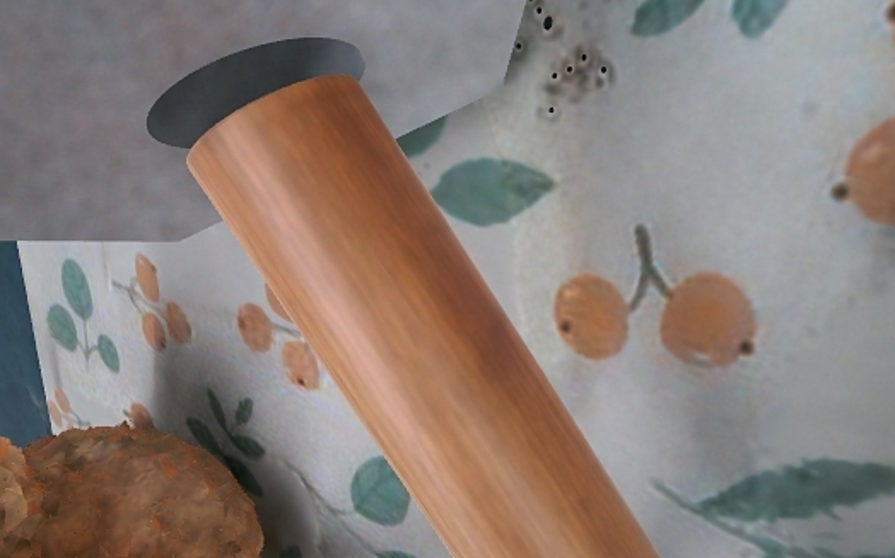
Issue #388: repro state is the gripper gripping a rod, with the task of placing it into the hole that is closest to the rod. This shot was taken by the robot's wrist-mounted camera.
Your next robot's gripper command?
Swing the rod's back end 6° to the left and 4° nearer to the camera, pivoting on its leading end. Then slide it straight in.

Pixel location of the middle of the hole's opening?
x=267, y=98

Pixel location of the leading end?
x=277, y=122

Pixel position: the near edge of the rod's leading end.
x=263, y=93

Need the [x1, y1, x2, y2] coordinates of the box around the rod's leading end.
[184, 72, 356, 169]

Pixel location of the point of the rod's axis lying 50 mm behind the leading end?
x=462, y=403

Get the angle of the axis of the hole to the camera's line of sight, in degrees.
67°

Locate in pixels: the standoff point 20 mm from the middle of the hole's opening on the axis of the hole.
x=330, y=221

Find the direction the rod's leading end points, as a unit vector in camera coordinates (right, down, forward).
[-0.52, -0.85, -0.09]

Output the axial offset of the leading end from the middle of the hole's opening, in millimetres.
4 mm

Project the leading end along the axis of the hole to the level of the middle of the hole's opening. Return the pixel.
x=265, y=98

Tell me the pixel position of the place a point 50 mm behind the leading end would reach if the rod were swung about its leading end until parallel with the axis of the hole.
x=435, y=430
